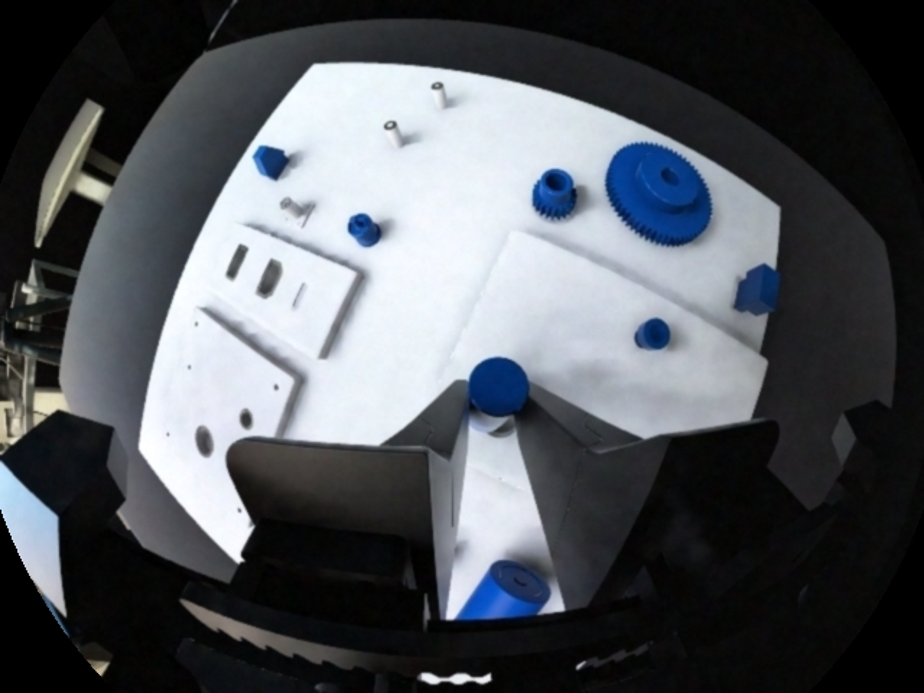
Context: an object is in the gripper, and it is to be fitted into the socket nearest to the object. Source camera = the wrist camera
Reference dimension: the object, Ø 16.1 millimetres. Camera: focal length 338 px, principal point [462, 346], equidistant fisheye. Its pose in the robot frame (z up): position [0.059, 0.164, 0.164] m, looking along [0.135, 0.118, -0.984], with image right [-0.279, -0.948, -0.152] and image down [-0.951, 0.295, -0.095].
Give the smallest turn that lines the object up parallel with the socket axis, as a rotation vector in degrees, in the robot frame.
[-12, -11, 0]
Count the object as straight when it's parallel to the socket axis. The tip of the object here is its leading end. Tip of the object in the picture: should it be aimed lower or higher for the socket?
higher
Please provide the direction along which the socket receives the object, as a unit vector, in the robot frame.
[0.00, 0.00, -1.00]
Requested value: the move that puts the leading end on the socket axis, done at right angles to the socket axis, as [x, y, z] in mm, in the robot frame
[-5.0, -4.5, 0.0]
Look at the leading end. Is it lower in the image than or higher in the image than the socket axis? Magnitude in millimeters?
3.6 mm higher
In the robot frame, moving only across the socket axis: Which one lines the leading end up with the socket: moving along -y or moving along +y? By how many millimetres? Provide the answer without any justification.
4.5 mm -y
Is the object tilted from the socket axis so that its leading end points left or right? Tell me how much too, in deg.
9° left
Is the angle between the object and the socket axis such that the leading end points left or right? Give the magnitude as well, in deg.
9° left
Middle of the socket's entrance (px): [500, 418]
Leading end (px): [484, 412]
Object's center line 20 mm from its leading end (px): [489, 404]
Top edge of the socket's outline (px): [500, 398]
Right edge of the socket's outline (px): [520, 418]
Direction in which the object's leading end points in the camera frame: [-0.01, 0.33, 0.94]
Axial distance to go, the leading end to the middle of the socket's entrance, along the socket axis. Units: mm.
Hard to tell when looking along the axis: probably 0 to 13 mm. A look from the side would help.
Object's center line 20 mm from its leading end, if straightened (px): [479, 418]
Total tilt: 16°
